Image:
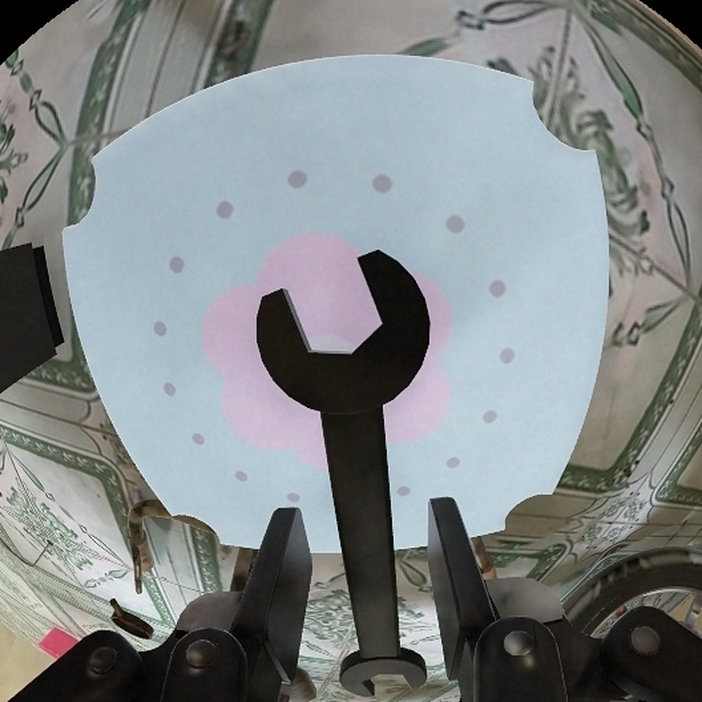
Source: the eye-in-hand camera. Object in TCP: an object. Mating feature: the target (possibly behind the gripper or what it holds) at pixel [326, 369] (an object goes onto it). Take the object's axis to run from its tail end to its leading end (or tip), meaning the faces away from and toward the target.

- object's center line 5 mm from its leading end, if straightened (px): [372, 567]
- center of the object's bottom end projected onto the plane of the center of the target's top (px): [371, 441]
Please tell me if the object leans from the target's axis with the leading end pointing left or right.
right
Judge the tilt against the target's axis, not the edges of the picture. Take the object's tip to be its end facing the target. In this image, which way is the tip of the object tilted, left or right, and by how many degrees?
Right, 2 degrees
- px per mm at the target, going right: 3.0
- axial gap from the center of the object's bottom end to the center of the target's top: 49 mm
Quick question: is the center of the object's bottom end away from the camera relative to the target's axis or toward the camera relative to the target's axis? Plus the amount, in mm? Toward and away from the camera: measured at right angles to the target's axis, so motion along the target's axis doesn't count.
away, 27 mm
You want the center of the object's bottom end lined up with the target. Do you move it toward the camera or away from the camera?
toward
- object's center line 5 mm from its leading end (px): [372, 563]
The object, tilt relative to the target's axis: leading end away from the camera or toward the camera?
away
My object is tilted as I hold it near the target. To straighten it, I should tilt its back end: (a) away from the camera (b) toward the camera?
a
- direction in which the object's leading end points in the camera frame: [0.03, -0.29, 0.96]
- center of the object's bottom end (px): [372, 551]
